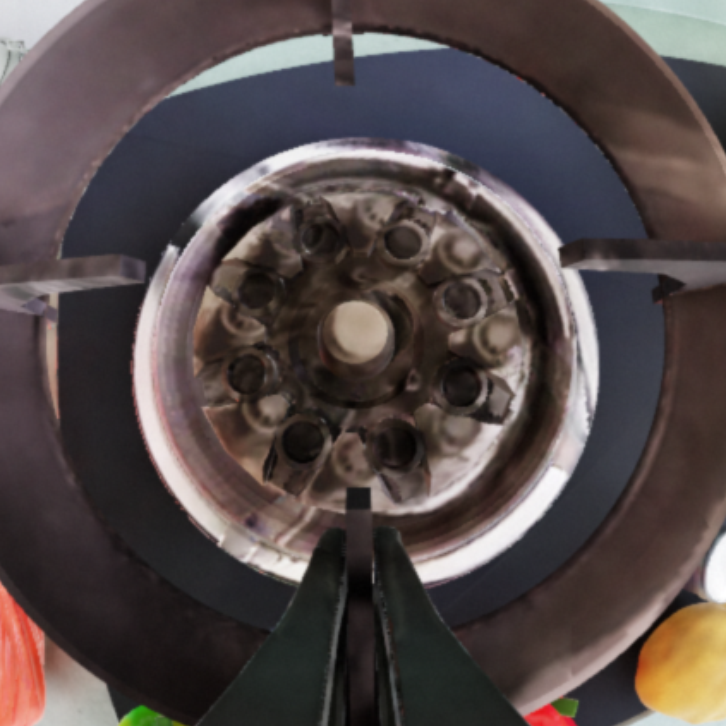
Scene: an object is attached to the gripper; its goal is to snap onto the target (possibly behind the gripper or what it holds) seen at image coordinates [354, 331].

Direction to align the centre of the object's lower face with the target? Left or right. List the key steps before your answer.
Lower end at x=353, y=303, target at x=354, y=331
Gap along the axis ≈ 49.3 mm
Pushed straight on, it lands at x=357, y=342
Its miss has a component of 2.8 px right
Scale that way ≈ 2.49 px/mm
Offset = 2.8 / 2.49 = 1.1 mm
=> left
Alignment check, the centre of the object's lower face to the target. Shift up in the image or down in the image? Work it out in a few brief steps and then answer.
Lower end at x=353, y=303, target at x=354, y=331
Gap along the axis ≈ 49.3 mm
Pushed straight on, it lands at x=357, y=342
Its miss has a component of 10.6 px down in the image
Scale that way ≈ 2.41 px/mm
Offset = 10.6 / 2.41 = 4.4 mm
=> up
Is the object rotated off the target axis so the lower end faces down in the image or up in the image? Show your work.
Lower end at x=353, y=303
50 mm back along its center line: x=350, y=246
If it were straight, that would be at x=345, y=223
The difference has a component of 23.4 px down in the image
At about 4.62 px/mm, that's 23.4 / 4.62 = 5.1 mm
Its tail end leans asin(5.1 / 50) = 6° that way, so its lower end points up in the image
=> up
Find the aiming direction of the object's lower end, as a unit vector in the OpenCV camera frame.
[0.04, 0.15, 0.99]
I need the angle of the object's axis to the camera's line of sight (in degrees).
13°
